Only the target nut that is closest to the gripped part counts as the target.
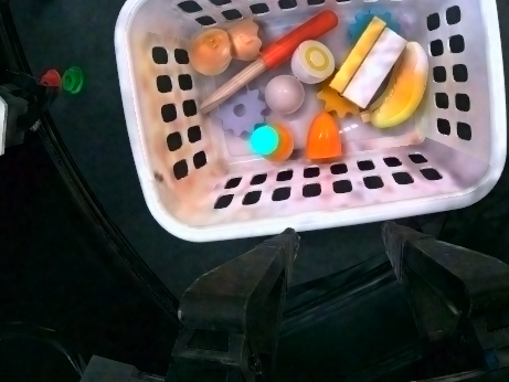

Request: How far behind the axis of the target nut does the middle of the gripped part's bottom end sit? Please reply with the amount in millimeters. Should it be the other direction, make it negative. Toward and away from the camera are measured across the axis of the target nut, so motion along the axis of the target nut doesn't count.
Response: -1.4
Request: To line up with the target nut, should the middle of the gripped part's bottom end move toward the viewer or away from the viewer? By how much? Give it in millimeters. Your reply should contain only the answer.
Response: away, 1.4 mm
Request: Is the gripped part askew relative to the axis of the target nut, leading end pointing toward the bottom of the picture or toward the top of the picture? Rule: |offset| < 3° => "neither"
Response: up
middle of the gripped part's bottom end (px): (53, 83)
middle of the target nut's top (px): (68, 80)
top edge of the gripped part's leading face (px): (52, 69)
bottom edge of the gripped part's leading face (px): (56, 98)
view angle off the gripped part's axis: 54°
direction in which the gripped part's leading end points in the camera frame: [0.08, -0.46, 0.88]
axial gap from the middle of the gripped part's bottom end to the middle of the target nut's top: 26.5 mm
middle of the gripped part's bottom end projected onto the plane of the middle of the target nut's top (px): (68, 82)
